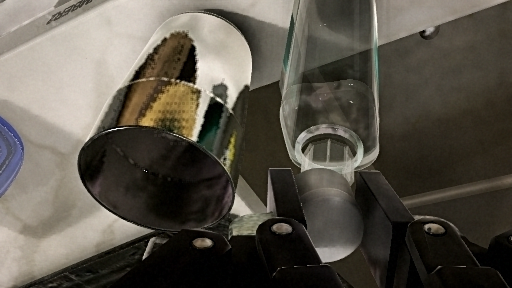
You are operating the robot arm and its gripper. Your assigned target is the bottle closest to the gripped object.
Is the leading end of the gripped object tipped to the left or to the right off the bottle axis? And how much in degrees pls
12° left

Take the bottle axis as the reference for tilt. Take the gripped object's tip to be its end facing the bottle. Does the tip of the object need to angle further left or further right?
Further right

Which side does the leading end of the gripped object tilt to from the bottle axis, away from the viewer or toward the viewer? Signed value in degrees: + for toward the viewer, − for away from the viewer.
-20

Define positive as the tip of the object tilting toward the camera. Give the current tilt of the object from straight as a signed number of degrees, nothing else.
-20

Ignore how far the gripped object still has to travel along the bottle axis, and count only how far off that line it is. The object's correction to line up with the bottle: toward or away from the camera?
Away
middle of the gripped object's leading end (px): (316, 198)
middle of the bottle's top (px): (326, 179)
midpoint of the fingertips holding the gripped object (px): (319, 196)
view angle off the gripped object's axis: 33°
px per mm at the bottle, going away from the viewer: 1.9
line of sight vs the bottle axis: 49°
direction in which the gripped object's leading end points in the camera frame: [-0.06, -0.43, 0.90]
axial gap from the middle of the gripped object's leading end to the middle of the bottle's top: 10.0 mm
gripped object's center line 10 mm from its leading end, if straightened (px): (314, 223)
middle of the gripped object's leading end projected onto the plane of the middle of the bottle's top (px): (318, 175)
